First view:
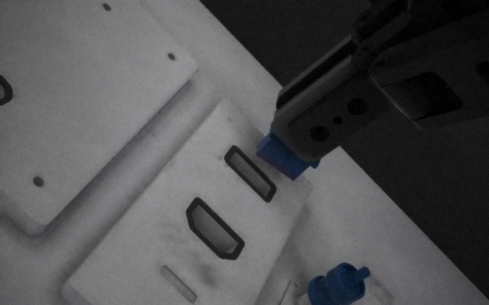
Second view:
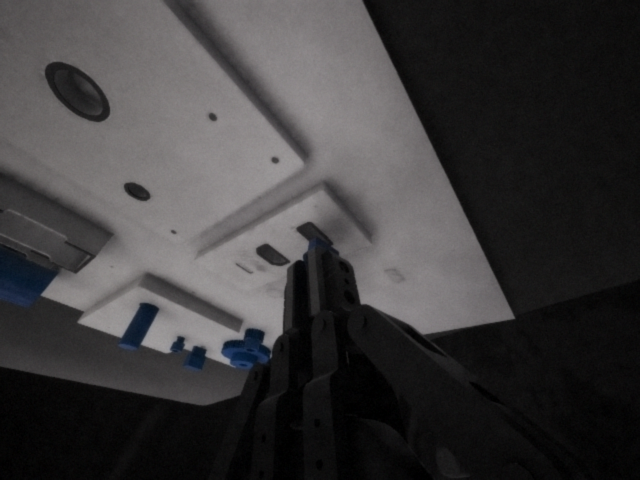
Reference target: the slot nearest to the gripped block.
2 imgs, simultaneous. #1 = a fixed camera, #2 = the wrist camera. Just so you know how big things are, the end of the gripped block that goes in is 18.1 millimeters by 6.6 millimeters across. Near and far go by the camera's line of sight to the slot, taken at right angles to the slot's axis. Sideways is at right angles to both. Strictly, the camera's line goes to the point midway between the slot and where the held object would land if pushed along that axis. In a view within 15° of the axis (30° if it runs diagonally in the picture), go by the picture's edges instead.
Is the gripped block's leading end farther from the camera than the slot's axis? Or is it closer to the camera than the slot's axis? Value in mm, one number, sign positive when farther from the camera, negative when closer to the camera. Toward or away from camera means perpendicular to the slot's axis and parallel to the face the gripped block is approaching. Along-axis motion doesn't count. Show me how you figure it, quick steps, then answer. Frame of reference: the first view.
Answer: The first view: leading end at [275, 163], slot at [251, 173]
The second view: leading end at [324, 247], slot at [315, 236]
Let g be the gap along the axis, d the offset away from the first view's camera, and s the offset downward in the first view
s ≈ 2.4 mm
In the first view it looks 9.5 mm out along the axis: 0.81 g + 0.59 d = 9.5
In the second view it looks 5.3 mm out along the axis: 0.75 g - 0.34 d + 0.57 s = 5.3
Solving: g = 7.7 mm, d = 5.5 mm
Answer: 5.5
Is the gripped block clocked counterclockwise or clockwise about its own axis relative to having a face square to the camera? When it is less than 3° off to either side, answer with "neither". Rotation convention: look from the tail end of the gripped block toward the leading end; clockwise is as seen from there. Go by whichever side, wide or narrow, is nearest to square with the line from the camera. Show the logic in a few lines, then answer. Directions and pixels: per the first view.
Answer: Across its leading end, its midline runs from [256, 149] to [293, 176]
Square to the camera, that would run from [258, 146] to [292, 180]
So it's rolled about 20° counterclockwise
Answer: Counterclockwise
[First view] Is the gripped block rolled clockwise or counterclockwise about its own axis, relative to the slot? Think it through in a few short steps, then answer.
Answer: Across its leading end, its midline runs from [256, 149] to [293, 176]
Matched to the slot, that would run from [257, 147] to [293, 178]
So it's rolled about 12° counterclockwise
Answer: Counterclockwise
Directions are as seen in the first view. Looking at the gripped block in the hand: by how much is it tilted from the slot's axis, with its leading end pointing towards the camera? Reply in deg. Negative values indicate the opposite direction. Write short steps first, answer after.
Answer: If it were straight, the gripped block would be seen about 56° from end-on
It's seen about 60° from end-on
Its tail end leans 60 - 56 = 4° farther from the camera, so its leading end points closer to the camera
Answer: 4
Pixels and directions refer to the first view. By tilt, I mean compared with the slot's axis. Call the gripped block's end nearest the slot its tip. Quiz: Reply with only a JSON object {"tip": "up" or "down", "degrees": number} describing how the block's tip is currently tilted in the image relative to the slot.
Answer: {"tip": "down", "degrees": 6}
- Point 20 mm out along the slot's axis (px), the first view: [286, 146]
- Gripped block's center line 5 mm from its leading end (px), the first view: [283, 154]
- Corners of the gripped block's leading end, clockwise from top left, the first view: [257, 144], [294, 171], [293, 181], [255, 154]
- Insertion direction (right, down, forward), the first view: [-0.63, 0.51, 0.58]
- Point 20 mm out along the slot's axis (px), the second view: [311, 263]
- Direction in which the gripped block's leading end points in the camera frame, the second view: [0.06, -0.66, 0.75]
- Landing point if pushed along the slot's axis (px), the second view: [325, 237]
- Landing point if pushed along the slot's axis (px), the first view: [261, 173]
